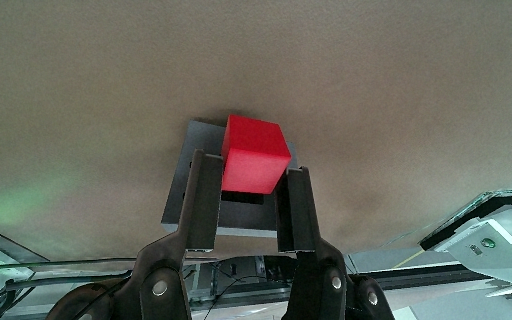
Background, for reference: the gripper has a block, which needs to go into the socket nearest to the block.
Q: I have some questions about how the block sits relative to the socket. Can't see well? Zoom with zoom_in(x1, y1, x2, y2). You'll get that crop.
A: zoom_in(180, 130, 300, 250)
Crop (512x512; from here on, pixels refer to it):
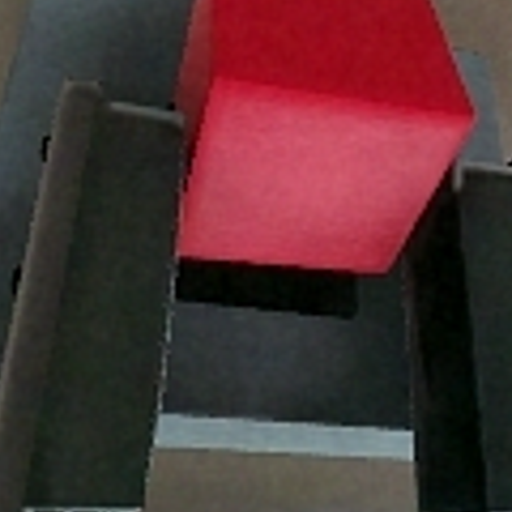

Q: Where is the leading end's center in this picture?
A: (273, 183)

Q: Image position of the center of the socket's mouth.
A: (258, 206)

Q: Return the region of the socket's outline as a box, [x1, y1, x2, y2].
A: [139, 100, 357, 320]

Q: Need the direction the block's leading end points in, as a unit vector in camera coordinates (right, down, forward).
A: [-0.29, 0.72, 0.64]

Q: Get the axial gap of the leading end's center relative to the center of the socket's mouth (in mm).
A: 11 mm

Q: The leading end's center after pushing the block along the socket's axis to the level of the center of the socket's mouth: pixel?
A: (258, 208)

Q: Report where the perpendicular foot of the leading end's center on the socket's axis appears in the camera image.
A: (274, 181)

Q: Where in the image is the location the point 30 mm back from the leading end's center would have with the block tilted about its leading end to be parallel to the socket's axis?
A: (333, 90)

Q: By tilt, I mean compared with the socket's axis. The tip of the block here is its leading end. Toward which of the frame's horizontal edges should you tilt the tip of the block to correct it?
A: Toward the top edge

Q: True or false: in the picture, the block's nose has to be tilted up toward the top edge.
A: True

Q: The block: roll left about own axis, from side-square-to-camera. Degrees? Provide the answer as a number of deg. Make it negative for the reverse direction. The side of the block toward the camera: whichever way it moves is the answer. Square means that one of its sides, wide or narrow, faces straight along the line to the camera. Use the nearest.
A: -18.7

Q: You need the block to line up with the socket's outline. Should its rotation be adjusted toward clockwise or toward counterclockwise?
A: It should be adjusted toward clockwise.

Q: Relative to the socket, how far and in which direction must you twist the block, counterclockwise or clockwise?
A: Twist it 2.2° clockwise.

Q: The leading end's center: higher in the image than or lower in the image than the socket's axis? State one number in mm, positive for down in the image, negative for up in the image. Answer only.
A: 0

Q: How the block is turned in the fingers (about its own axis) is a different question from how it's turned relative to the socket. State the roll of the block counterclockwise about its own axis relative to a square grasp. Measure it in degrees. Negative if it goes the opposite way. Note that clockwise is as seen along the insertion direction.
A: 1.7
